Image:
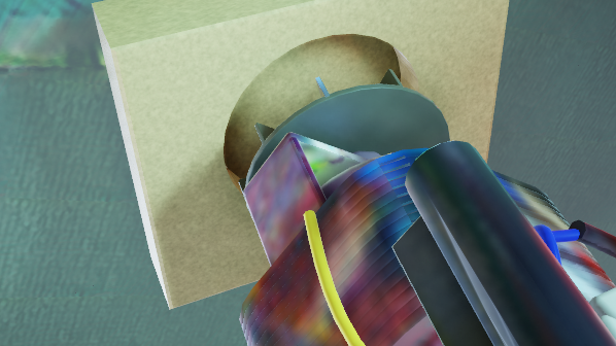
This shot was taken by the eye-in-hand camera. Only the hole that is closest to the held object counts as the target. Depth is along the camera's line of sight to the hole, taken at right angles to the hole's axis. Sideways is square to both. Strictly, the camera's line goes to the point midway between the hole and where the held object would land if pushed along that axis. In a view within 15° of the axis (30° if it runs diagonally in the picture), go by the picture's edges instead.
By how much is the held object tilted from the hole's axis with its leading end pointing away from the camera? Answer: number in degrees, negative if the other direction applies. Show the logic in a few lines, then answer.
Leading end at (339, 153)
50 mm back along its center line: (403, 274)
If it were straight, that would be at (416, 259)
The difference has a component of 5.4 px away from the camera
At about 2.22 px/mm, that's 5.4 / 2.22 = 2.4 mm
Its rear end leans asin(2.4 / 50) = 3° that way, so its leading end points toward the camera
Final answer: -3
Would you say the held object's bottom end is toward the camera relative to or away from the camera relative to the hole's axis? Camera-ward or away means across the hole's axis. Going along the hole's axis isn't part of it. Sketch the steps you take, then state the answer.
Leading end at (339, 153), hole at (325, 129)
Gap along the axis ≈ 6.5 mm
Pushed straight in, it lands at (331, 141)
Its miss has a component of 13.1 px away from the camera
Scale that way ≈ 2.31 px/mm
Offset = 13.1 / 2.31 = 5.7 mm
Final answer: Away
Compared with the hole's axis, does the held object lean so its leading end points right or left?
Right
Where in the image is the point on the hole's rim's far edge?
(367, 188)
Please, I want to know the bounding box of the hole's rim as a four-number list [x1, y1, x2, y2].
[223, 34, 419, 212]
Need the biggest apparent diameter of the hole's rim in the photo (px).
213
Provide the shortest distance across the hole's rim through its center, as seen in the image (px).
157
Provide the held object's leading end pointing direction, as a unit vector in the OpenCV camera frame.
[-0.30, -0.66, 0.68]
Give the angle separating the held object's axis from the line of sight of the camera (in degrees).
48
